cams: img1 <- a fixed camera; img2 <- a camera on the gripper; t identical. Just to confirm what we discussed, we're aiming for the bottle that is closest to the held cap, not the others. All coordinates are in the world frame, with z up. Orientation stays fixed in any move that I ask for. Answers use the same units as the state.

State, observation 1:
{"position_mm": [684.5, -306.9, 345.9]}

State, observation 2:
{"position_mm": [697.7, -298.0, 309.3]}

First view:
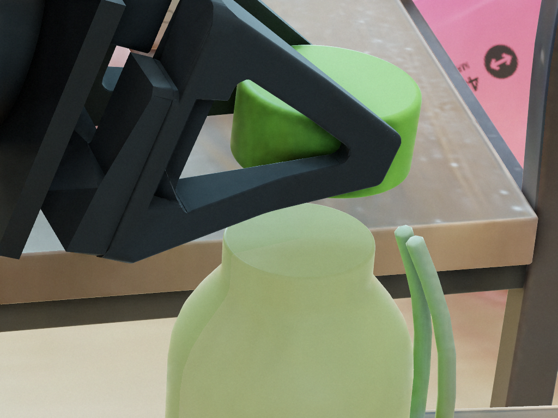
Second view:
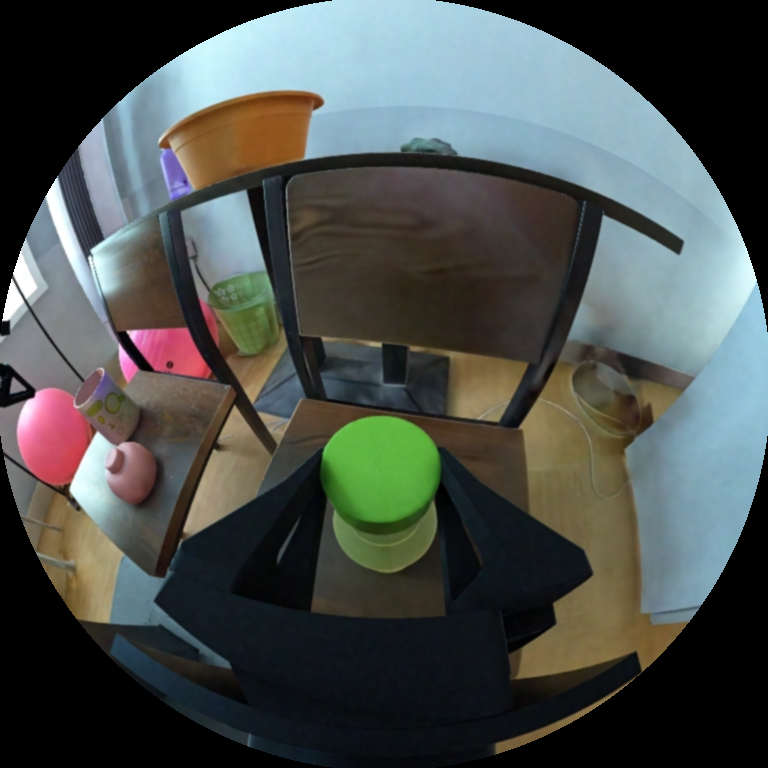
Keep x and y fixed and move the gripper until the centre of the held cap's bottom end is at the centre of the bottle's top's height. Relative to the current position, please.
[0.0, 0.0, -24.2]
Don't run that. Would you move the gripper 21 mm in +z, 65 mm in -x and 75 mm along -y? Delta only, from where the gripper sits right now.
[-65.0, -75.0, 21.0]
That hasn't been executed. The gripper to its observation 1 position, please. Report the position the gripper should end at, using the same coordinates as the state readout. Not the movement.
[684.5, -306.9, 345.9]
